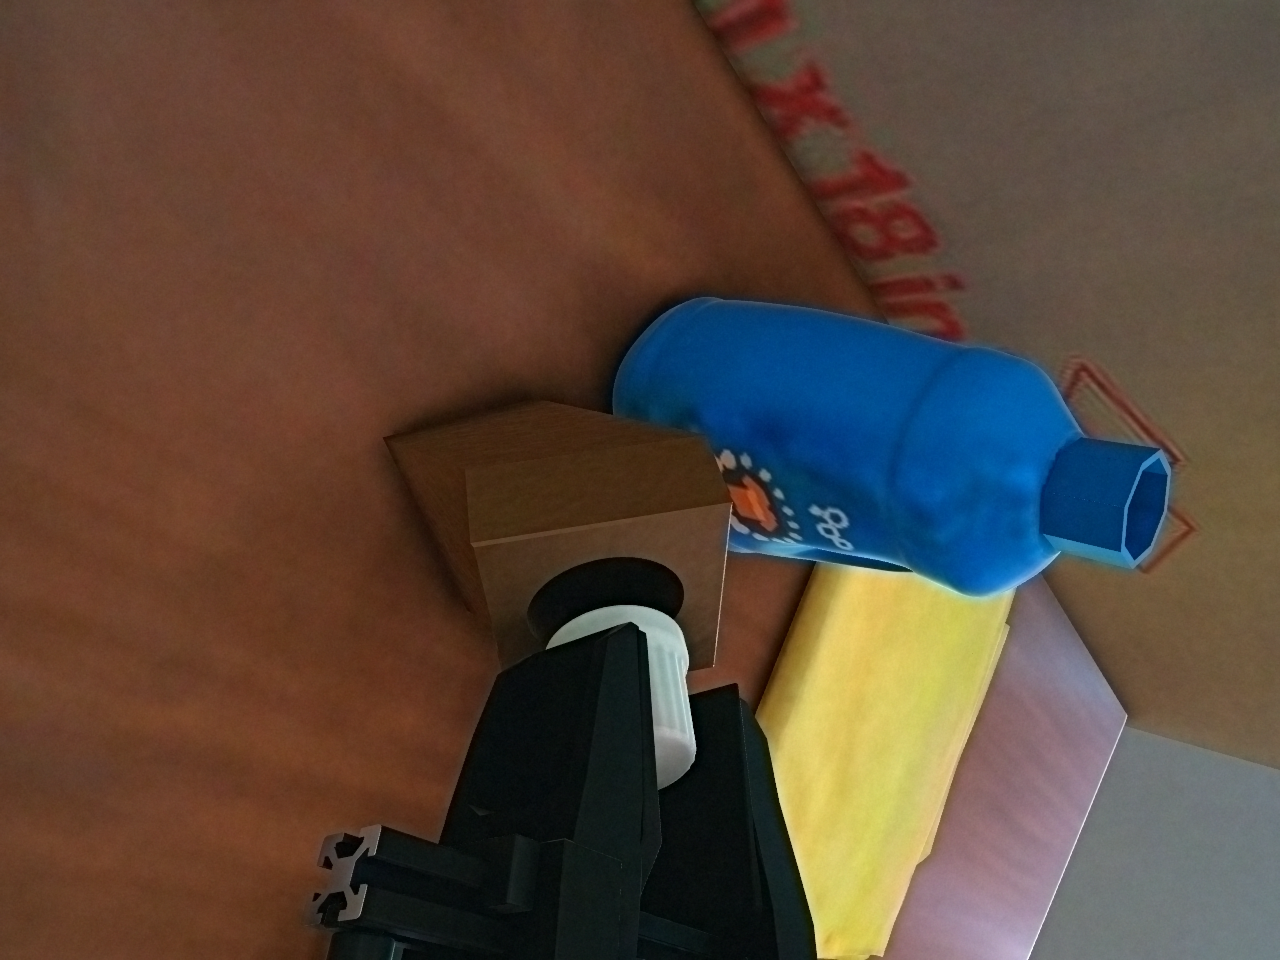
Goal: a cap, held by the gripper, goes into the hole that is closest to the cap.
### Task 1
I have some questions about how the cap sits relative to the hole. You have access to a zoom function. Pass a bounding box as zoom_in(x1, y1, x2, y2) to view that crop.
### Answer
zoom_in(500, 540, 780, 820)
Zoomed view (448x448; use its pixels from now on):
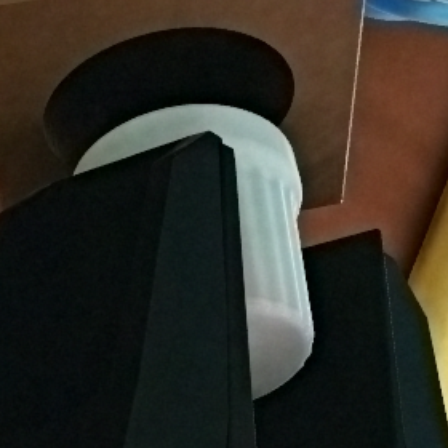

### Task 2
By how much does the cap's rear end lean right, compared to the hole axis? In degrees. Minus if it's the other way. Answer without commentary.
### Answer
-2

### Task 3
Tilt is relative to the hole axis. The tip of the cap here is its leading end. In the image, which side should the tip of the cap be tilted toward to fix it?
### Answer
Left

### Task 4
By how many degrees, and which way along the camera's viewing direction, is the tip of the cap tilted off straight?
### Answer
4° away from the camera

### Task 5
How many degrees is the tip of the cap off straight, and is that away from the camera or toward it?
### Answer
4°, away from the camera

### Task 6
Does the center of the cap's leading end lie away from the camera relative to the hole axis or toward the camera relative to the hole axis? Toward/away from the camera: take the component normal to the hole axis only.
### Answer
Away

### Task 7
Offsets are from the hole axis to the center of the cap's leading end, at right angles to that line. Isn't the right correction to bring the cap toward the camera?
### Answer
Yes
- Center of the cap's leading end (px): [182, 174]
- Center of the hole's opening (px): [170, 110]
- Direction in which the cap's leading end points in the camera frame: [-0.17, -0.65, 0.74]
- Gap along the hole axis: 5 mm
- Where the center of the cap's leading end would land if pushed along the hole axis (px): [175, 141]
